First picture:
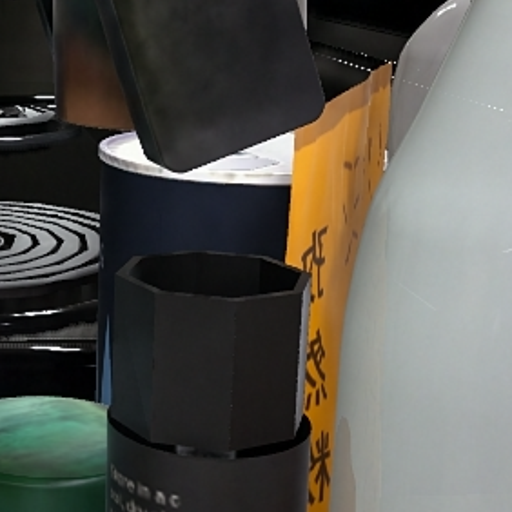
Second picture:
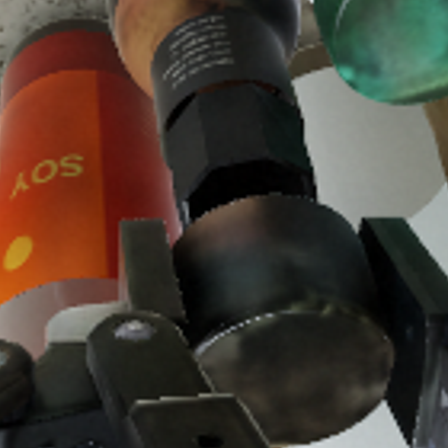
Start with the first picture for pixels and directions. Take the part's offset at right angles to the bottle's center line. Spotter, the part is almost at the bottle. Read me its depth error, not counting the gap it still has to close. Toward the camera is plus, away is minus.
+3.8 mm
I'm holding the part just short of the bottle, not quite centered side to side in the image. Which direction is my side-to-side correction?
Rightward.
